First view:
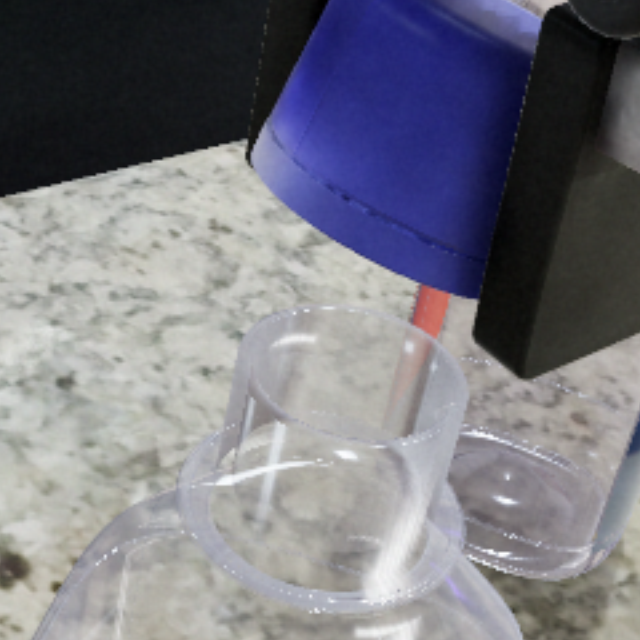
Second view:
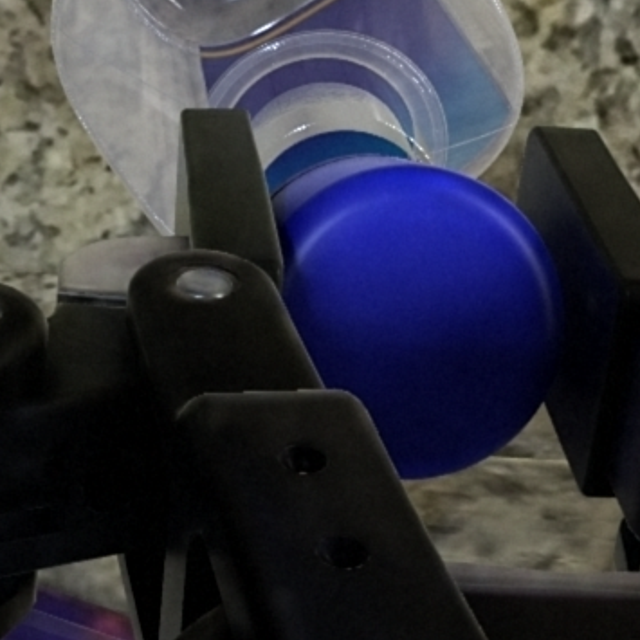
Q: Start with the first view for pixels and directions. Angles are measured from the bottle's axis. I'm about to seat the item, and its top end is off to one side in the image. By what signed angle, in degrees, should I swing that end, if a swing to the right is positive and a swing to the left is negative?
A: -14°
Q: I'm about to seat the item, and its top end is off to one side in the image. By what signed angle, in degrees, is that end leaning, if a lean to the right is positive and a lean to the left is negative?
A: 14°
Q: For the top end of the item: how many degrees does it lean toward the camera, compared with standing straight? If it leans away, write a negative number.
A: -16°
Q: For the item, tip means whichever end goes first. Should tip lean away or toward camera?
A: away
